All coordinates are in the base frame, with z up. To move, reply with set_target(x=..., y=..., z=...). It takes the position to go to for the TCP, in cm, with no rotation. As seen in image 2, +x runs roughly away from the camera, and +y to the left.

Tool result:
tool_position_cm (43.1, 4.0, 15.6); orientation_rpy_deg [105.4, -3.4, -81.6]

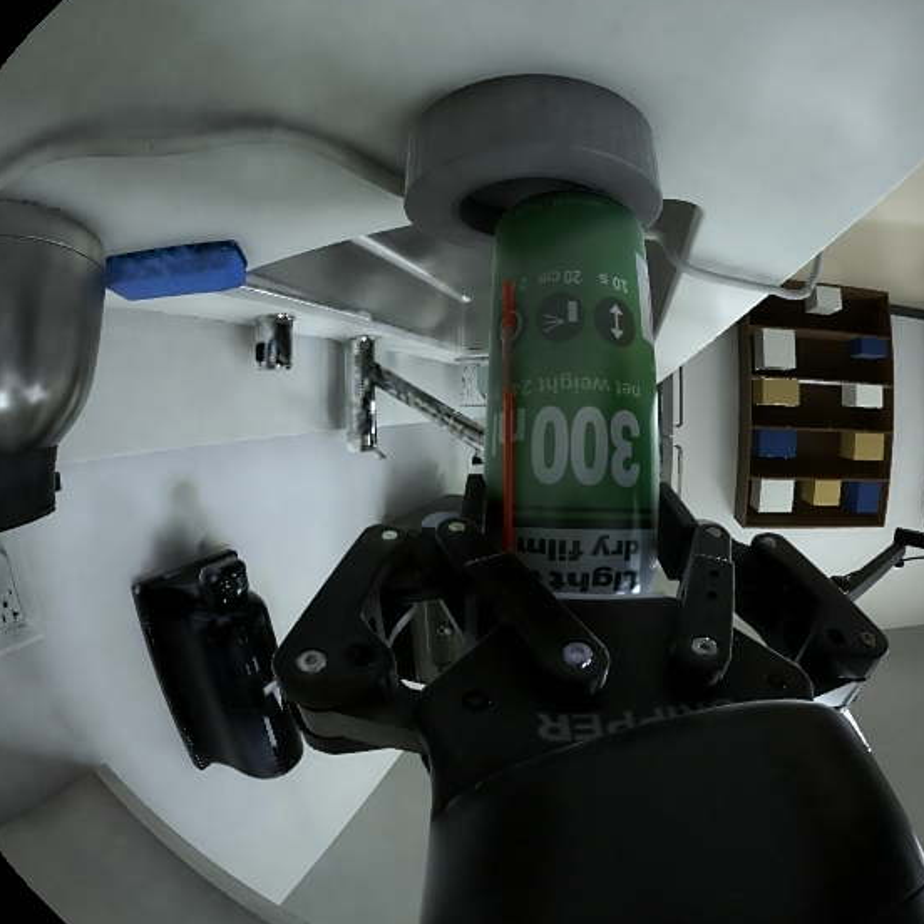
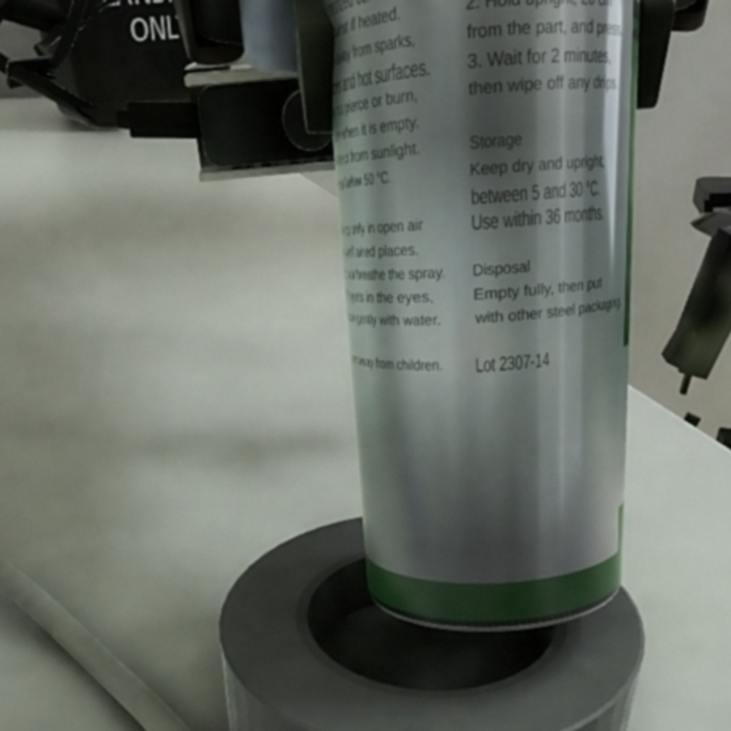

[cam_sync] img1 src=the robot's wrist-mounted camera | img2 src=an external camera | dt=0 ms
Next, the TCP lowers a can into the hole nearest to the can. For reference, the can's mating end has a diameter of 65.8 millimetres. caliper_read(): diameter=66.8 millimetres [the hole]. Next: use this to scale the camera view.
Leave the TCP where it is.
set_target(x=43.1, y=4.0, z=15.6)

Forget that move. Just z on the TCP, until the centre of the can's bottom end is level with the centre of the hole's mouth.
set_target(x=43.1, y=4.0, z=14.7)
